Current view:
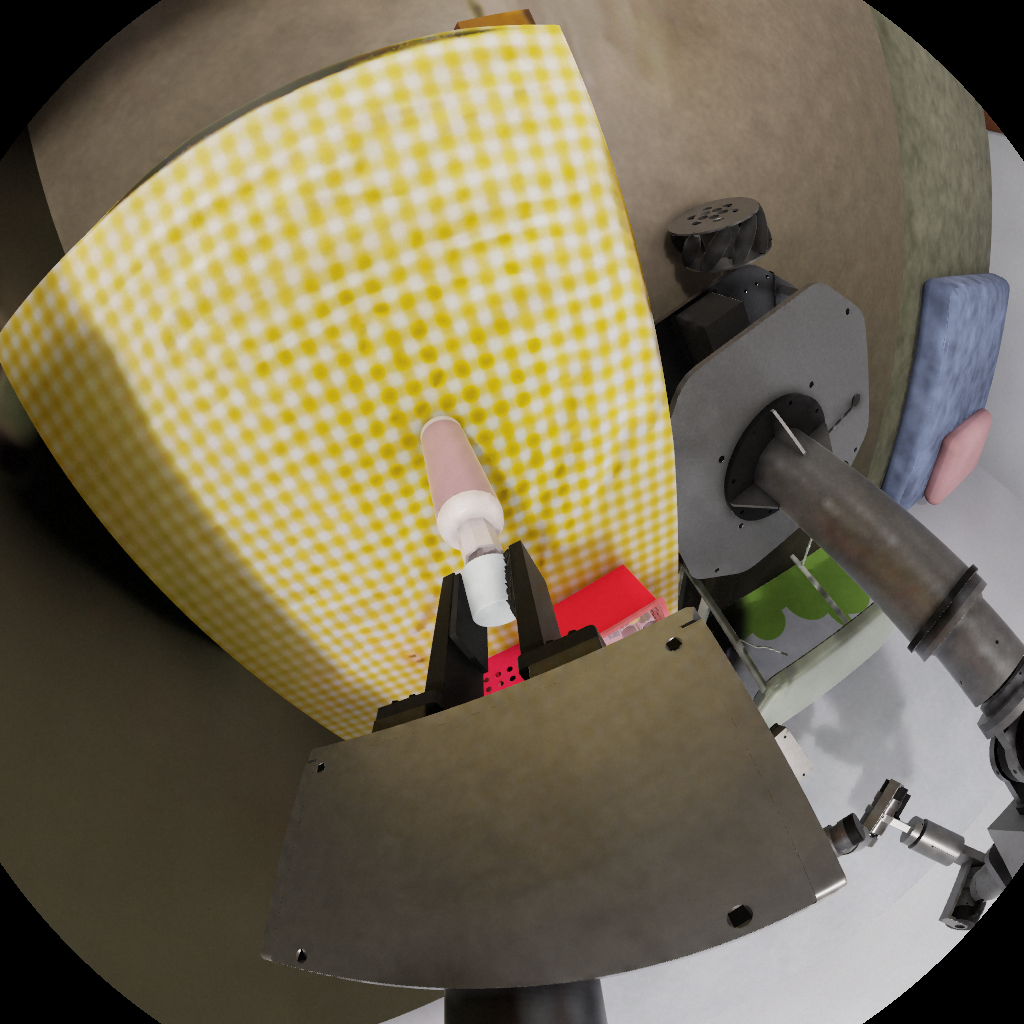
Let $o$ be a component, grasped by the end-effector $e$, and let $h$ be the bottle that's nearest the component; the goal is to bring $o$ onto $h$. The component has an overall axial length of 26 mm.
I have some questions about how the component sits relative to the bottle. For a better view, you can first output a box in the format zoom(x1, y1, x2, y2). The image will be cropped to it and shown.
zoom(440, 540, 560, 660)
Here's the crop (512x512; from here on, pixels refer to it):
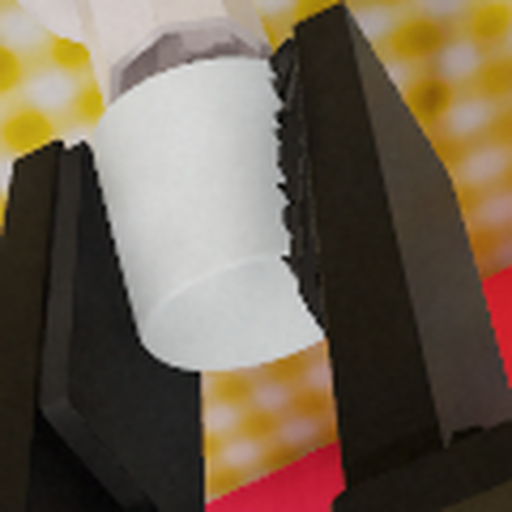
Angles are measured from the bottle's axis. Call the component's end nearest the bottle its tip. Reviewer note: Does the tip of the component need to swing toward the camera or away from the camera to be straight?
The tip needs to swing 12.6° away from the camera.
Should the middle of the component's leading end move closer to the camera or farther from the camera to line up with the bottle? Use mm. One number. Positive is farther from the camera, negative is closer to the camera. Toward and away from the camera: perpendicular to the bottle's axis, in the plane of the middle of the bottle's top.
-2.5
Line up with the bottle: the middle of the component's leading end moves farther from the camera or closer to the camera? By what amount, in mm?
2.5 mm closer
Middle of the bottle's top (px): [190, 83]
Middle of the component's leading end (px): [200, 122]
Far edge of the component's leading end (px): [220, 175]
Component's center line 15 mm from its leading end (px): [232, 232]
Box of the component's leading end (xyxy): [91, 54, 308, 184]
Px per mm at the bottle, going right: 8.6
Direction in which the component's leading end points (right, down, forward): [-0.27, -0.74, 0.62]
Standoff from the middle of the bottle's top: 4.2 mm
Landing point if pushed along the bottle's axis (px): [192, 98]
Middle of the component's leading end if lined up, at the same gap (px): [198, 107]
